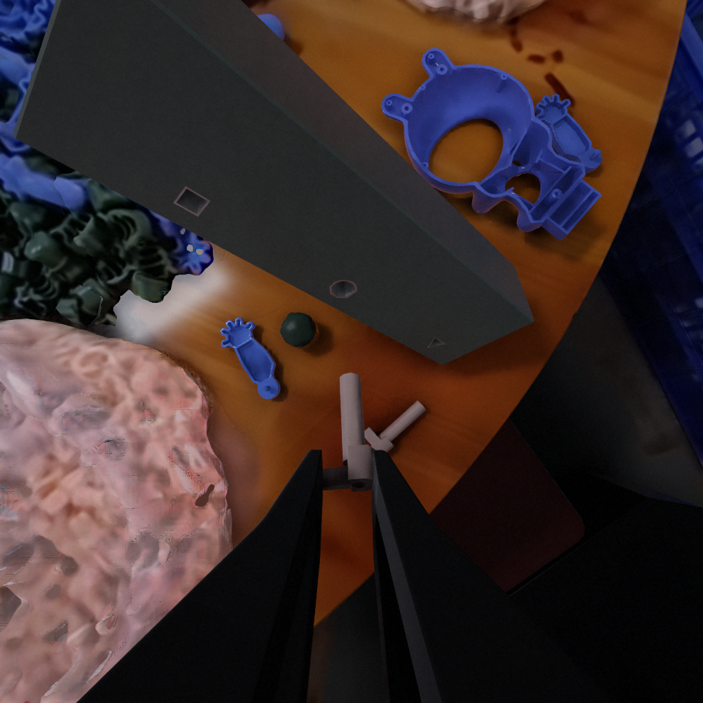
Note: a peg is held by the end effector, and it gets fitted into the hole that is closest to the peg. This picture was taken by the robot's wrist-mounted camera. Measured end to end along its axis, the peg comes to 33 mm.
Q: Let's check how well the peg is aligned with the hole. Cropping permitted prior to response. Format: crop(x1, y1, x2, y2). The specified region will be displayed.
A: crop(210, 250, 450, 490)
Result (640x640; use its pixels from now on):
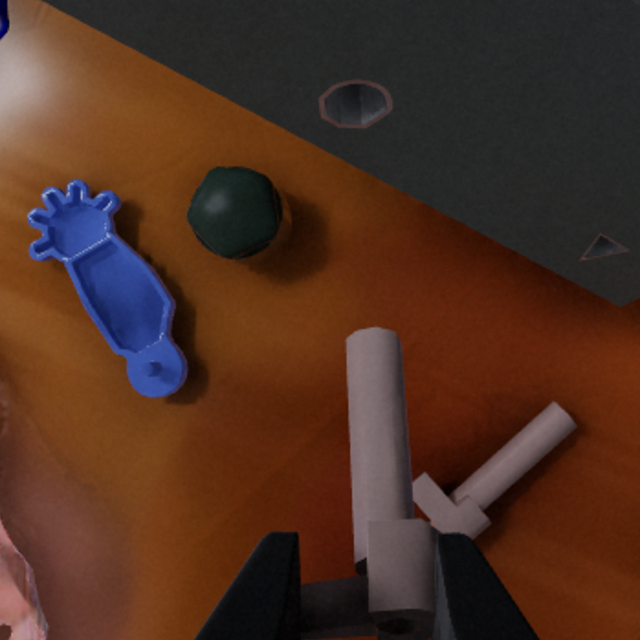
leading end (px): [373, 343]
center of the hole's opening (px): [355, 105]
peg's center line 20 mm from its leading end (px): [381, 506]
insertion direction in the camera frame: [-0.07, -0.85, 0.52]
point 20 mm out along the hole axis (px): [364, 238]
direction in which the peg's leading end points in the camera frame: [-0.05, -0.79, 0.61]
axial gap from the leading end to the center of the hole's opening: 32 mm
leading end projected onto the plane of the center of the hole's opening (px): [356, 118]
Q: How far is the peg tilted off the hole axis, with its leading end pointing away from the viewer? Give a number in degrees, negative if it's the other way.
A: 6
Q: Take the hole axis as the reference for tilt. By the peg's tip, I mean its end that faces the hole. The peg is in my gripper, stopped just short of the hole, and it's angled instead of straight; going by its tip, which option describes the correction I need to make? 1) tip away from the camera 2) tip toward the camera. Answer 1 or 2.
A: 2
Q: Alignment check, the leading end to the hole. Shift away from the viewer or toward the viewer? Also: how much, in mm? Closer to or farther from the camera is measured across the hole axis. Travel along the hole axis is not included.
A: 3 mm toward
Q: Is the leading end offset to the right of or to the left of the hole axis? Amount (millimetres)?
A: 0 mm
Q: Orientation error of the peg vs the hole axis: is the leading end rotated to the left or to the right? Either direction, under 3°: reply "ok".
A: ok
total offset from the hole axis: 3 mm
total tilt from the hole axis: 6°
